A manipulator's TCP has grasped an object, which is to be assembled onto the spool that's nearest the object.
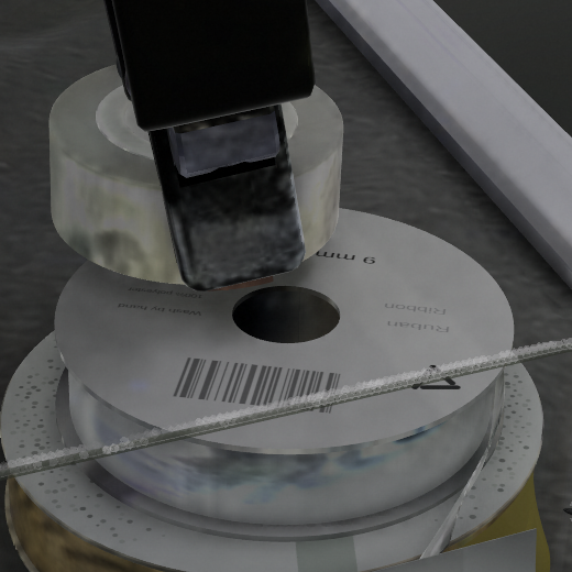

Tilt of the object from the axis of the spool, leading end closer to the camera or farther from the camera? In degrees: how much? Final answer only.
farther, 0.3°
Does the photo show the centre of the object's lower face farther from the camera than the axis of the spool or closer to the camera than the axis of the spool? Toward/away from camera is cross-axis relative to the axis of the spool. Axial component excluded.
farther
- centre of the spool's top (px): x=286, y=313
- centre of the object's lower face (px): x=197, y=212
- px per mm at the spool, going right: 5.6
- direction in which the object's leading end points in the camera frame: [-0.07, 0.86, 0.50]
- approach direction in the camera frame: [-0.06, 0.86, 0.50]
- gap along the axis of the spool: 9.1 mm
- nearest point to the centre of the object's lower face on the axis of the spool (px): x=287, y=270
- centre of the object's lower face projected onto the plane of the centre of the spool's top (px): x=196, y=254
